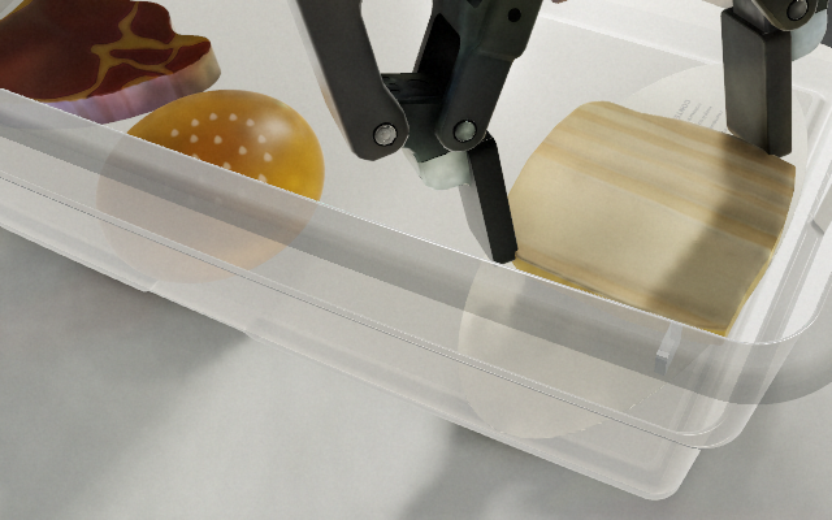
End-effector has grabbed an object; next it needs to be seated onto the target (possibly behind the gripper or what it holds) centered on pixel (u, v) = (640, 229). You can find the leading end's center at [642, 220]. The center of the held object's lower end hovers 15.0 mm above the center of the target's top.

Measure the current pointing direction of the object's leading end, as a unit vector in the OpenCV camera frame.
[0.13, 0.57, 0.81]

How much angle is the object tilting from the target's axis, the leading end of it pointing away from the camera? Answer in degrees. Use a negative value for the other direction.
0

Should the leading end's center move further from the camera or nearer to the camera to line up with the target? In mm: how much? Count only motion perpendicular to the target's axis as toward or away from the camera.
further, 8.2 mm

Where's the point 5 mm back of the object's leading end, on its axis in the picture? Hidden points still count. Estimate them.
[643, 208]

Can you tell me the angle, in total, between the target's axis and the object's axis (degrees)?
0 degrees
